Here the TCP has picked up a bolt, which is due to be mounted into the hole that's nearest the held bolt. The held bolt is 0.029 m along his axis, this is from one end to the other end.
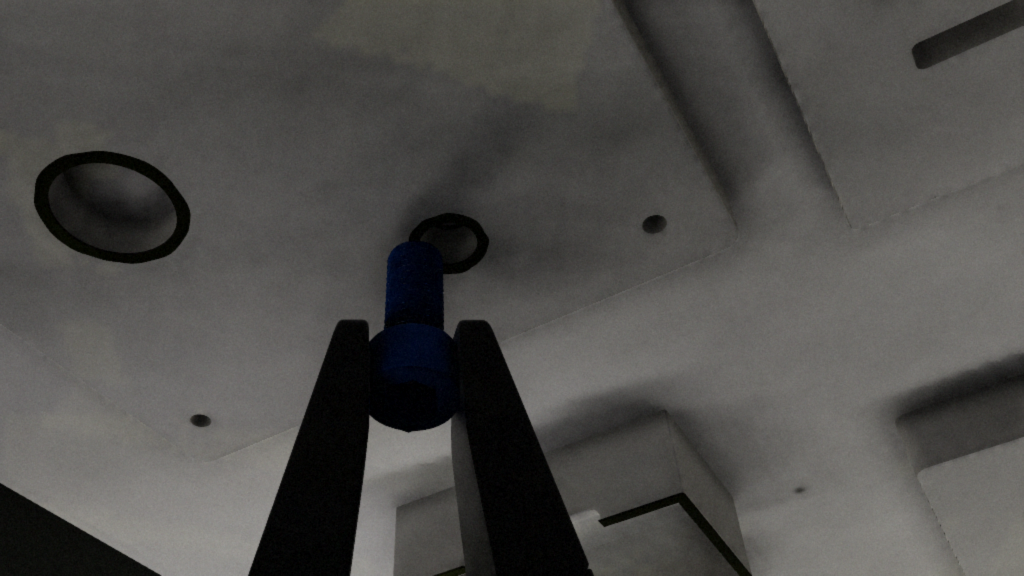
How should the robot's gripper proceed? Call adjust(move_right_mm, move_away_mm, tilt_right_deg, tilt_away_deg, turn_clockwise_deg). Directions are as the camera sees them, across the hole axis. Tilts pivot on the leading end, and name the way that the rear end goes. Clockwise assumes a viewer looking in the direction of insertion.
adjust(5.0, 1.1, 0, 4, 0)
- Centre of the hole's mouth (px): [448, 244]
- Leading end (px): [415, 258]
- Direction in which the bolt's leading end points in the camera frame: [-0.06, -0.66, 0.75]
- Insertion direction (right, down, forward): [-0.05, -0.71, 0.70]
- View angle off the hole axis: 42.5 degrees
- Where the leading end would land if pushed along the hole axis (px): [416, 238]
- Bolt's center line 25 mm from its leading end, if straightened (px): [411, 389]
